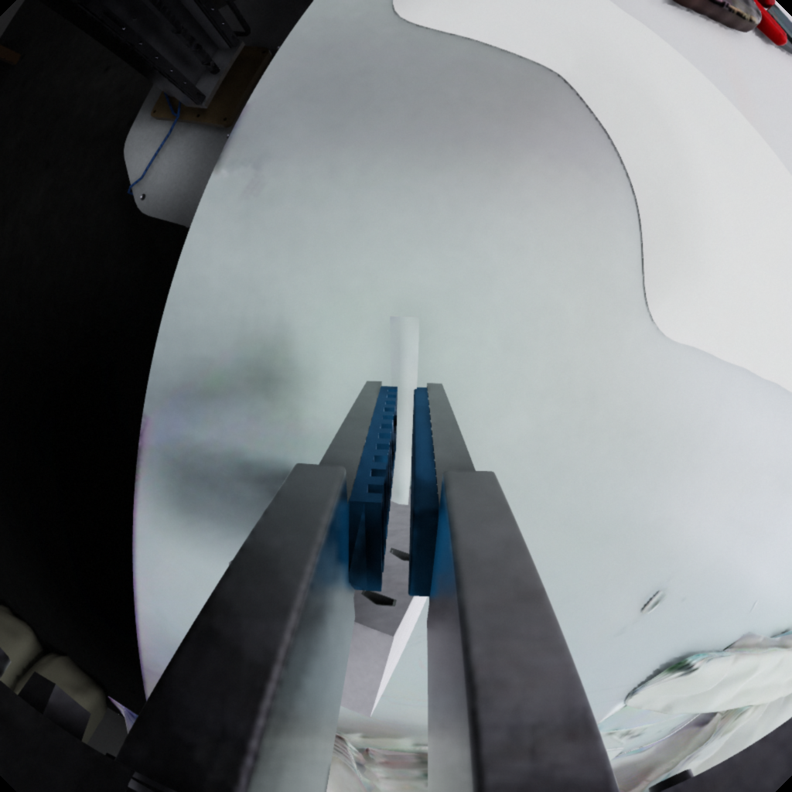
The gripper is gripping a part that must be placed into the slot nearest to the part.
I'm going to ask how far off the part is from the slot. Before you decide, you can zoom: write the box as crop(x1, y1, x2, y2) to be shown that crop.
crop(300, 400, 540, 640)
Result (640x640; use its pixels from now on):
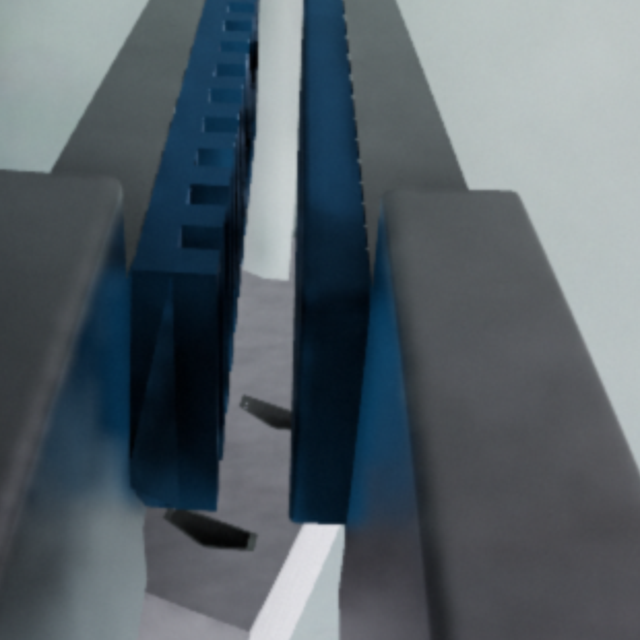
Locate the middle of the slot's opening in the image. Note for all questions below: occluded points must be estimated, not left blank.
(276, 417)
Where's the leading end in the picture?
(264, 274)
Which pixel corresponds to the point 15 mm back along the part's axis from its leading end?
(268, 142)
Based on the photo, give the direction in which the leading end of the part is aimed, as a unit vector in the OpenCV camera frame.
[-0.02, 0.94, 0.33]
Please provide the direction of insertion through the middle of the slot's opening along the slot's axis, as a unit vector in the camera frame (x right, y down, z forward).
[-0.17, 0.96, 0.23]
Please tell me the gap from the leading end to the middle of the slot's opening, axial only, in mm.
16
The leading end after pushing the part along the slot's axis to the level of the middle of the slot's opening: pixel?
(238, 400)
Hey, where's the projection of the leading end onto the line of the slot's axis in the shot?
(306, 291)
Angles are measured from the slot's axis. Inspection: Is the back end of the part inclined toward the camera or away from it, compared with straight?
The back end is inclined 7° toward the camera.
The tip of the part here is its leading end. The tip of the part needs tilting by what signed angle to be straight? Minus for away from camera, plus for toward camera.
+7°
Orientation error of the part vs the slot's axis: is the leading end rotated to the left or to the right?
right
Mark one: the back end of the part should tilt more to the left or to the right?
right
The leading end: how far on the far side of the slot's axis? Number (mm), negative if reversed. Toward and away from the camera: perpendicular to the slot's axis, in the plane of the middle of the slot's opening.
2
